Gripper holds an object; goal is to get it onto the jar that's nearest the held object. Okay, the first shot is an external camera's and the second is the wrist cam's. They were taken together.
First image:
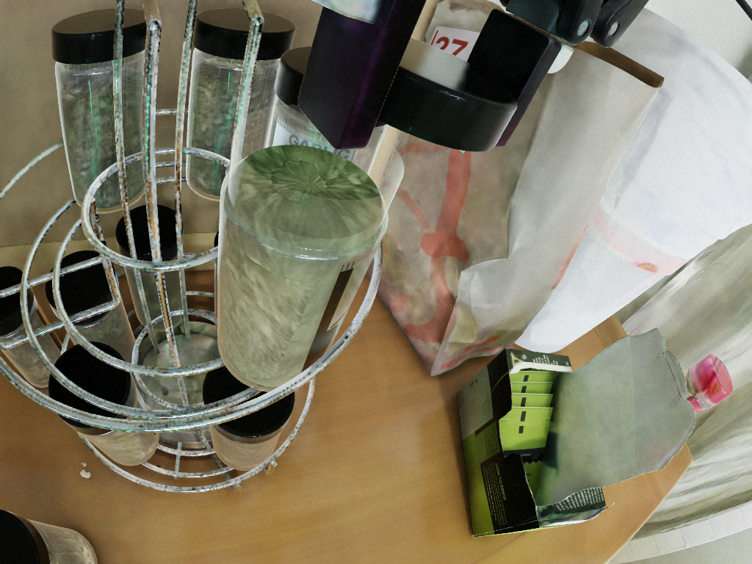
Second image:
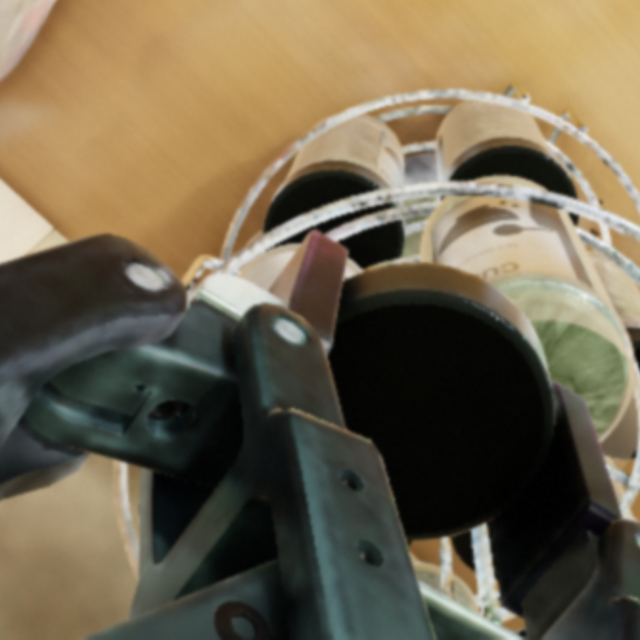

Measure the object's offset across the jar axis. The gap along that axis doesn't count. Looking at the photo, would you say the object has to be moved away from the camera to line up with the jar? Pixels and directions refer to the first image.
No
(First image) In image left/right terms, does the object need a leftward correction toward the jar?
Yes
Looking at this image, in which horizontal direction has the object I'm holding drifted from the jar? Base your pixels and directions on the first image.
To the right.
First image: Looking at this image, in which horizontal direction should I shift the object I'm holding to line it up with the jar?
To the left.
